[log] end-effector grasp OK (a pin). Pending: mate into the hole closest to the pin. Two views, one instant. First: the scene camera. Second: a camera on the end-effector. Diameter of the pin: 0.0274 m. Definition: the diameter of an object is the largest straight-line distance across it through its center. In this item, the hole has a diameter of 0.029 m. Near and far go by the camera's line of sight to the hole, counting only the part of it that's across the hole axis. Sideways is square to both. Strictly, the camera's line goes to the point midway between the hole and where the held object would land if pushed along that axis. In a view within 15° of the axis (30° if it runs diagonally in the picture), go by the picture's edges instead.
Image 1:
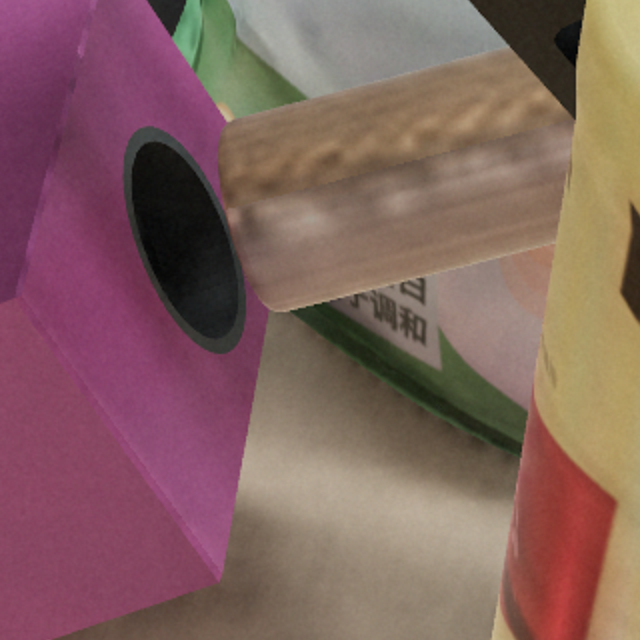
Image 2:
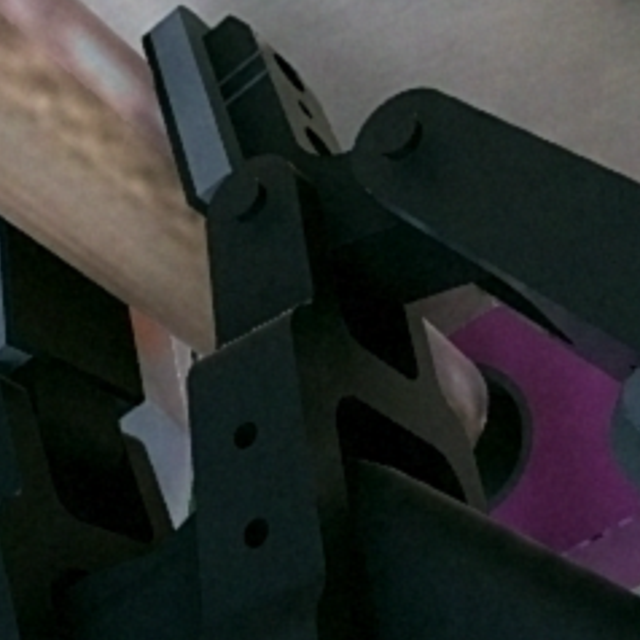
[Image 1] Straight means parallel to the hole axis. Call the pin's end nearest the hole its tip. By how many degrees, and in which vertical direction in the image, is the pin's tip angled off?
6° up
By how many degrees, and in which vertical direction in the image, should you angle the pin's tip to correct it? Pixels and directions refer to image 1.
6° down
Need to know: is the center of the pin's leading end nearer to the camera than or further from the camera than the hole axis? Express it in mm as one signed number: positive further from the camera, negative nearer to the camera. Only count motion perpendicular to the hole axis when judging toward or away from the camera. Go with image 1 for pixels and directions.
0.4
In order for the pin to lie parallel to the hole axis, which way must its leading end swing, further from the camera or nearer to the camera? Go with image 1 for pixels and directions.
Further
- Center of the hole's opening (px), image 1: (185, 239)
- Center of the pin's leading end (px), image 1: (249, 218)
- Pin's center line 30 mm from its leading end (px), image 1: (455, 164)
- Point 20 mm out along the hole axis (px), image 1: (311, 192)
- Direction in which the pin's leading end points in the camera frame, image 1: [-0.94, 0.24, 0.25]
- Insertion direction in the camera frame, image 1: [-0.86, 0.32, 0.39]
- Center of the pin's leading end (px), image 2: (426, 422)
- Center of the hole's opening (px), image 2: (451, 442)
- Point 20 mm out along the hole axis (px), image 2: (403, 404)
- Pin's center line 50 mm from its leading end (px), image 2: (248, 277)
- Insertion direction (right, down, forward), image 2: [0.46, 0.44, 0.77]
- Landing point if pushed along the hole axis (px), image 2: (449, 440)
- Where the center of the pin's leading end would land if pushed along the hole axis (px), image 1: (187, 241)
